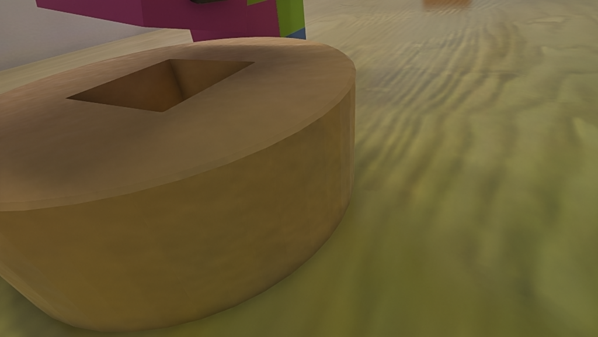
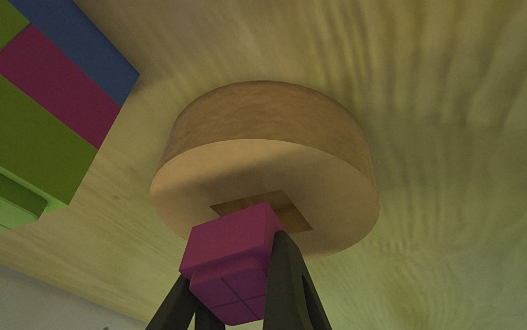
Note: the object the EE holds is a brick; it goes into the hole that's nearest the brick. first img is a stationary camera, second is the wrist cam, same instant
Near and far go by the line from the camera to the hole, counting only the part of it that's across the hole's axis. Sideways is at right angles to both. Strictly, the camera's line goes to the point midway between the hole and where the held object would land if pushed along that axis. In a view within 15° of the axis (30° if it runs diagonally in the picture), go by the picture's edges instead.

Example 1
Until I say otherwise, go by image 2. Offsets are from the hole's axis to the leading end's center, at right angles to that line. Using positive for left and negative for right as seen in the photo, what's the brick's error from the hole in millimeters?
+4.8 mm

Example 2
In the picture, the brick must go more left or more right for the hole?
More right

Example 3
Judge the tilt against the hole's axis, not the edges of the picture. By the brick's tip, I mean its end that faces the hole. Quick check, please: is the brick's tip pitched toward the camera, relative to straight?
No

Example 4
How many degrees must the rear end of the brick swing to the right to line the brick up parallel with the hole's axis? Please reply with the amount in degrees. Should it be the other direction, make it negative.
0

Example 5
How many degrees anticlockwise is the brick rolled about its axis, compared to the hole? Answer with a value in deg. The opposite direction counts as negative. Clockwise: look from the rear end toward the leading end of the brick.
0

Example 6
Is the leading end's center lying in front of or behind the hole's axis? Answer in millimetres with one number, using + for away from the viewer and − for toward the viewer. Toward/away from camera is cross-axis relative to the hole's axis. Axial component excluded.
-2.3

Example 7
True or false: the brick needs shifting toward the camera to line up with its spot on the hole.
False

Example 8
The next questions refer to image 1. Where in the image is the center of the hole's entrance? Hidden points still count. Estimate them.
(166, 78)

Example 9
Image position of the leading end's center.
(153, 21)

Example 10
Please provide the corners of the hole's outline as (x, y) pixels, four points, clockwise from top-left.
(64, 98), (169, 58), (256, 61), (162, 112)

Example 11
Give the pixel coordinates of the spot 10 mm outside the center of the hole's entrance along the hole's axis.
(151, 35)

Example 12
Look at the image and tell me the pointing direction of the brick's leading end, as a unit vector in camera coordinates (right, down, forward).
[-0.13, 0.88, 0.45]

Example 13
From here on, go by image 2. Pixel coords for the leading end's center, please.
(248, 242)

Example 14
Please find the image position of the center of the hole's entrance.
(262, 218)

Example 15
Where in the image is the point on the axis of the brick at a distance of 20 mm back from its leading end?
(243, 288)

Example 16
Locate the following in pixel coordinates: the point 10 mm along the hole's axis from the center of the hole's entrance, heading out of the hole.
(261, 240)

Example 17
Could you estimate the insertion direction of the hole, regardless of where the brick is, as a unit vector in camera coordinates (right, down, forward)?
[0.07, -0.77, 0.64]

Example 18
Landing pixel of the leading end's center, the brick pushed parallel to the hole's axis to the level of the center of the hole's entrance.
(251, 214)

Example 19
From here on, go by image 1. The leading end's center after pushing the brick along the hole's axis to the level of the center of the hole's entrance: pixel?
(171, 72)

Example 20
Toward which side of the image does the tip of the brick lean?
Left
